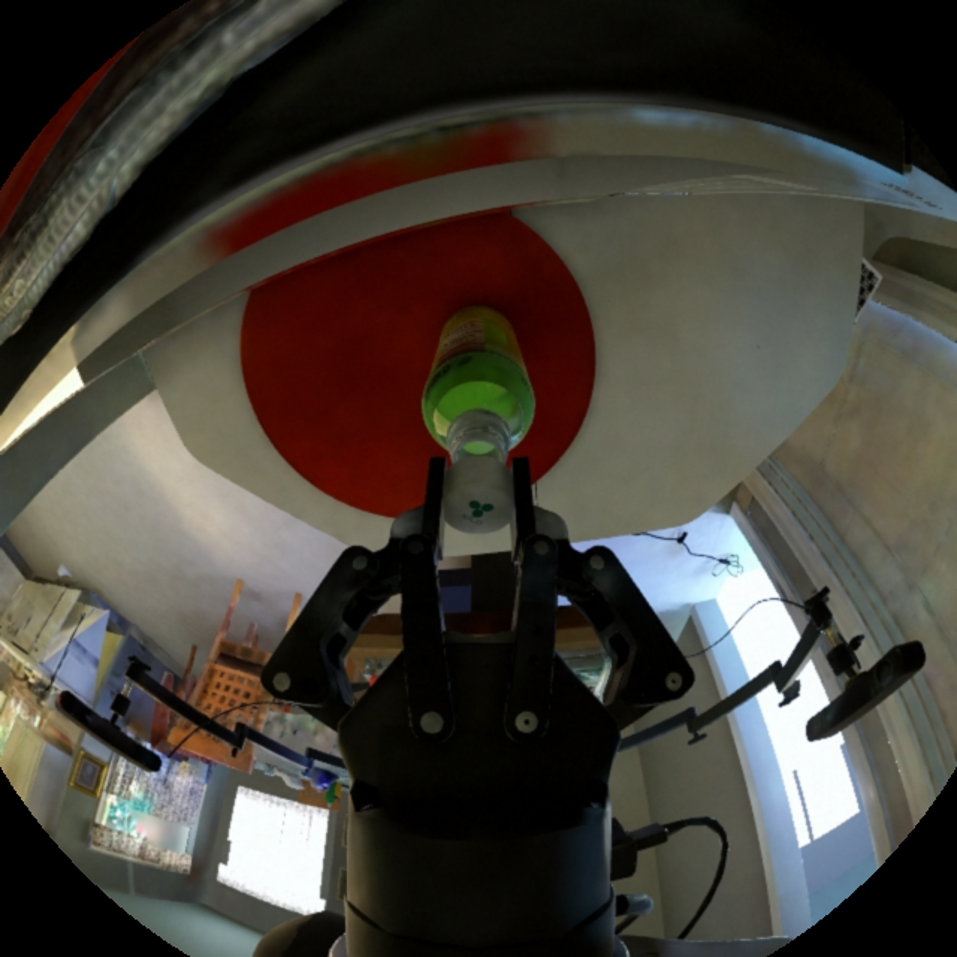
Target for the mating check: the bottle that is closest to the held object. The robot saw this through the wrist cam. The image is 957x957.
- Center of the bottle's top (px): (478, 461)
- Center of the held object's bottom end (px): (478, 482)
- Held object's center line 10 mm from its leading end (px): (478, 498)
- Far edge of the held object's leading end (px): (478, 506)
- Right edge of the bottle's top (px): (506, 460)
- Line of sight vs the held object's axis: 43°
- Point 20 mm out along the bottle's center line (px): (479, 487)
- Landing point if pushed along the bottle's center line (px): (478, 460)
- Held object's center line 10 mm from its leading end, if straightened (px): (478, 496)
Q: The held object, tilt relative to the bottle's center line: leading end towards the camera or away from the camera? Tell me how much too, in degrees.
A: 6° towards
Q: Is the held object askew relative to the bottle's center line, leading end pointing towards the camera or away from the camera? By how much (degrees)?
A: 6° towards
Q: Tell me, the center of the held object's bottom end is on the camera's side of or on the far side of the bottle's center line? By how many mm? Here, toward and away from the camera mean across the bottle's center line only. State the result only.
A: 0.3 mm to the camera's side
